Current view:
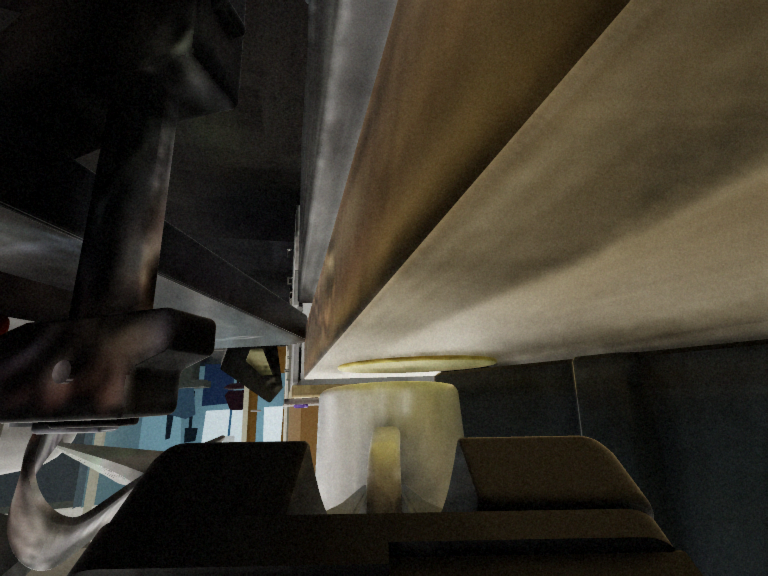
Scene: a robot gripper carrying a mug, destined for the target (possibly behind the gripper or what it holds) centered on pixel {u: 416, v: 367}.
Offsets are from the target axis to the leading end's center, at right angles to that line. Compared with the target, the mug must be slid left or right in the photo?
Right
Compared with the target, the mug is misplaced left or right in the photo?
Left
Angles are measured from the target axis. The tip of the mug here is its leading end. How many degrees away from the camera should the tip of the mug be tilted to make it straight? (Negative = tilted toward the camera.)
-4°
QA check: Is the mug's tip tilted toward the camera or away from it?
The tip is tilted 4° away from the camera.
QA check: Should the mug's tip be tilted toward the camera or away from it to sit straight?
The tip should be tilted 4° toward the camera.
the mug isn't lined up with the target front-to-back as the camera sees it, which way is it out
back, away from the camera
